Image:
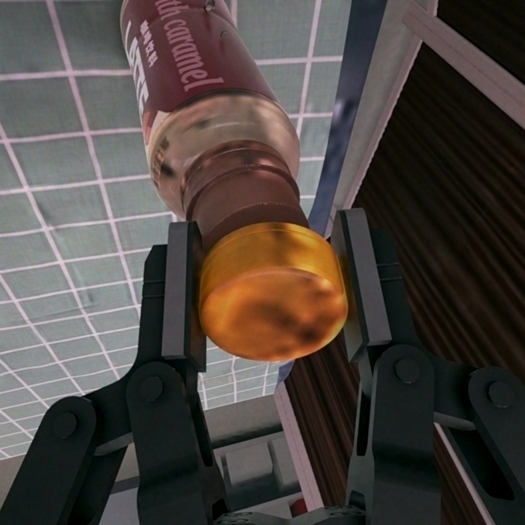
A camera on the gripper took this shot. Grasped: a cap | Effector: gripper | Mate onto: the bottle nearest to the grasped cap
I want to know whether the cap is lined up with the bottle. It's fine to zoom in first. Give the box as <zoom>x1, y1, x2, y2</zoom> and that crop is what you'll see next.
<zoom>170, 150, 400, 380</zoom>
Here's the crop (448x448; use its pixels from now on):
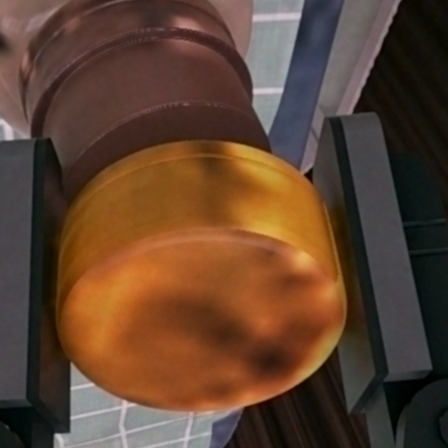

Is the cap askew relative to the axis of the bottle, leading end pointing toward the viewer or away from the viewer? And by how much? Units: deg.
12° away

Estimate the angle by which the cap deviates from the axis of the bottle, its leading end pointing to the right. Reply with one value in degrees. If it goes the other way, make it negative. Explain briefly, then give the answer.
Leading end at (195, 246)
10 mm back along its center line: (199, 297)
If it were straight, that would be at (215, 301)
The difference has a component of 13.4 px to the left
At about 7.16 px/mm, that's 13.4 / 7.16 = 1.9 mm
Its rear end leans asin(1.9 / 10) = 11° that way, so its leading end points to the right
Final answer: 11
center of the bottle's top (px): (169, 186)
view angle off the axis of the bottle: 51°
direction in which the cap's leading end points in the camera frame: [-0.04, -0.67, 0.74]
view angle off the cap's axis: 45°
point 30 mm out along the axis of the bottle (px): (226, 348)
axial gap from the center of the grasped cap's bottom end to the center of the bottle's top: 12.7 mm
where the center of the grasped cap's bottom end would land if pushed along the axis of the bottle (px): (173, 184)
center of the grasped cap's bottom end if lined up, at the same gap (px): (191, 249)
